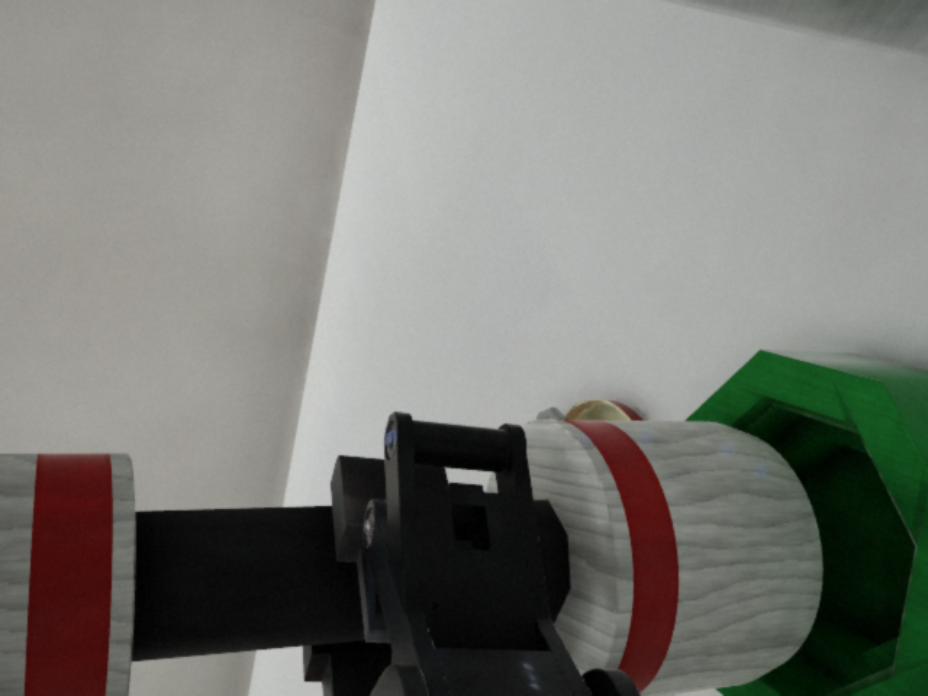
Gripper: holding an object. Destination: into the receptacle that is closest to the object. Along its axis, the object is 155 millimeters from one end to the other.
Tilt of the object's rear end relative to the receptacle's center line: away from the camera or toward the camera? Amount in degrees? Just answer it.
Away, 1°
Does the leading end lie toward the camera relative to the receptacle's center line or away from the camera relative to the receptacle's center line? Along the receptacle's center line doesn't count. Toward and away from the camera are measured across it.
Away
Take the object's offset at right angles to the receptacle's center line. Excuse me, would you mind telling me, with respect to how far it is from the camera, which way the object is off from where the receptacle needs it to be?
Too far from the camera
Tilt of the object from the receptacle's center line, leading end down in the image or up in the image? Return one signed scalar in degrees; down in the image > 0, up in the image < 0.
1
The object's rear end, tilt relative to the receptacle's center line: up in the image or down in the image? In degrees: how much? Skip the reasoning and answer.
Up, 1°
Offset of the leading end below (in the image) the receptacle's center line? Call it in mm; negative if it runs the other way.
-1
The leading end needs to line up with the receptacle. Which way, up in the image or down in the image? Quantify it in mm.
Down, 1 mm
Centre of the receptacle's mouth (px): (784, 548)
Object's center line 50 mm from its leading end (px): (520, 561)
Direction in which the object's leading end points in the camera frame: [0.91, 0.04, 0.41]
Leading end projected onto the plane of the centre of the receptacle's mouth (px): (754, 546)
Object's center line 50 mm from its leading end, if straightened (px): (522, 565)
